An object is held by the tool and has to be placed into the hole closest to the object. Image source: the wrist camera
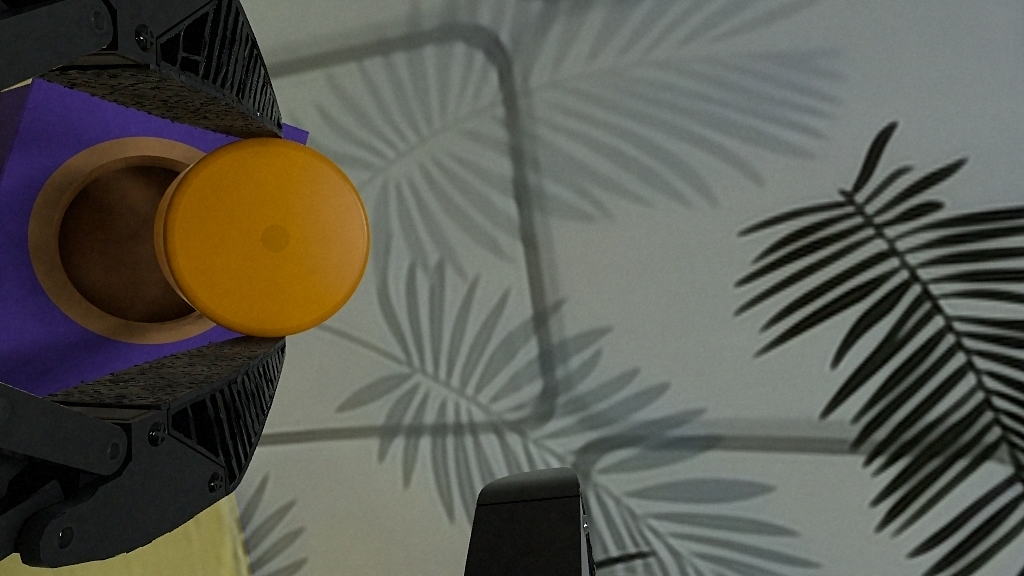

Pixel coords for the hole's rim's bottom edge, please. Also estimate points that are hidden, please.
(153, 325)

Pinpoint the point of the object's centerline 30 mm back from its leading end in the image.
(270, 238)

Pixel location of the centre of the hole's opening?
(153, 240)

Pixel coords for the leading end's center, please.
(249, 237)

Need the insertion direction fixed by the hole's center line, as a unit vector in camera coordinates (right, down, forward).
[-0.48, 0.00, 0.87]

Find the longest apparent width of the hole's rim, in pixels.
193 px

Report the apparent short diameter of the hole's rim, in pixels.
169 px

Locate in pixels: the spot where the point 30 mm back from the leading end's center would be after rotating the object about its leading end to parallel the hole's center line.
(265, 230)

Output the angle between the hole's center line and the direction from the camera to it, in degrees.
4 degrees

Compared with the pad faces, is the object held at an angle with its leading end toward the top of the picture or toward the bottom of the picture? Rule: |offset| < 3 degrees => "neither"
neither

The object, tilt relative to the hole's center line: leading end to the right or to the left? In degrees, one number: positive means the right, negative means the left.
-2

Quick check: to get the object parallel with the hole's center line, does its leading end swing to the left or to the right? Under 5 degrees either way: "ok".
ok

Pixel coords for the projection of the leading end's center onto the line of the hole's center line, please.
(156, 234)

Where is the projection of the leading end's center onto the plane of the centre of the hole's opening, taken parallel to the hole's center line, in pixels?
(237, 242)

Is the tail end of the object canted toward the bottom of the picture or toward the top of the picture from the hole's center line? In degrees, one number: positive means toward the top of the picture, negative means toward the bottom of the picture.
-4

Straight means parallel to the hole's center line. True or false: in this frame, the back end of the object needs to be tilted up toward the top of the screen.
True

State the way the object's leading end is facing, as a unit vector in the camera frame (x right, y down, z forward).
[-0.52, -0.07, 0.85]
